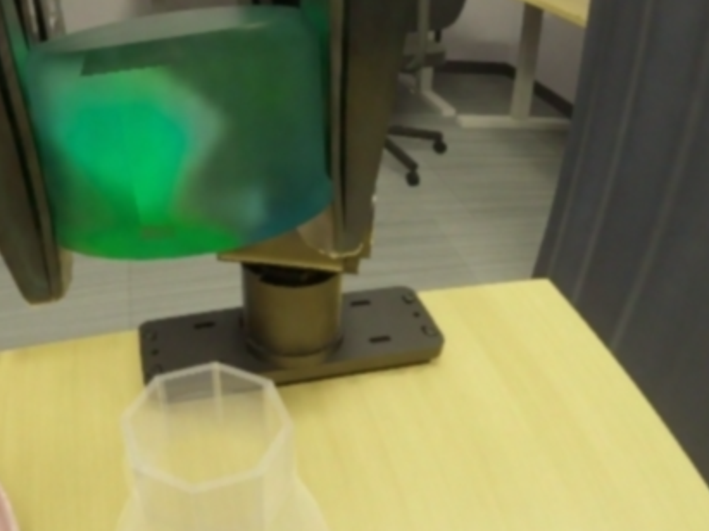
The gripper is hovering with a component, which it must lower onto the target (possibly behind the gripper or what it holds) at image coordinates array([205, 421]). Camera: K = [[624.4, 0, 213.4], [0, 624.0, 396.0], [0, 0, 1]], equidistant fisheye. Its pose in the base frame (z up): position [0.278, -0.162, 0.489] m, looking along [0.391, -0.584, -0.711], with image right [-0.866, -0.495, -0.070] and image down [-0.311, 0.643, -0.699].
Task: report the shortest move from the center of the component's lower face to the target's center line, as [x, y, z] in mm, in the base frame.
[-0.4, 2.4, 0.0]
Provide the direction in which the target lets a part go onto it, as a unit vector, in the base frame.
[0.00, 0.00, -1.00]
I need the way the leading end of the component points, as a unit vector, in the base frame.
[-0.09, 0.06, -0.99]
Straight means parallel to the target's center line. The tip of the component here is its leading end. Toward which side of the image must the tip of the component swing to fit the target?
Left
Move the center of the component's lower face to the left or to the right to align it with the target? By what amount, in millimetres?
1 mm left
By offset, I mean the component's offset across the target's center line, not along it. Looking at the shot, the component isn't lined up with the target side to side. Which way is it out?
Right
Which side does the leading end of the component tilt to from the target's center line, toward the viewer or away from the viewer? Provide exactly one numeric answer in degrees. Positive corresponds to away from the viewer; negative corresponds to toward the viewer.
-6
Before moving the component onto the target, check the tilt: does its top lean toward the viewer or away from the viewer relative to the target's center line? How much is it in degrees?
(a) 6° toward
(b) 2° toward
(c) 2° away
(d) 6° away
d
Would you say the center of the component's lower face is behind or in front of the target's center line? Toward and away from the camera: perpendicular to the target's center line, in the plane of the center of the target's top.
Behind
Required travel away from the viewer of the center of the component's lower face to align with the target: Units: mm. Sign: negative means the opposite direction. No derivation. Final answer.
-2
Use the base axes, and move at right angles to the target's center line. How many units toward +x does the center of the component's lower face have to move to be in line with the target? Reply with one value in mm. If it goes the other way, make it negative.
0
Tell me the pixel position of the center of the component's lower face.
[189, 191]
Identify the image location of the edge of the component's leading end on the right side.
[333, 173]
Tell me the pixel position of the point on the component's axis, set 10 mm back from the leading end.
[175, 103]
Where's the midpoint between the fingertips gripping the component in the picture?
[197, 246]
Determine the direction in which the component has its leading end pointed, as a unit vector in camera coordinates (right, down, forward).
[0.12, 0.76, 0.64]
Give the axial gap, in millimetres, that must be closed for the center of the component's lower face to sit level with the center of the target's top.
35 mm
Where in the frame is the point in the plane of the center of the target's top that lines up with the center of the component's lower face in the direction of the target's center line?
[211, 409]
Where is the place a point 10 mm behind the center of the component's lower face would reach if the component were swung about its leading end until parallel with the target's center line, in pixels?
[180, 105]
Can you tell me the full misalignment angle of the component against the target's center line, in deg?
6
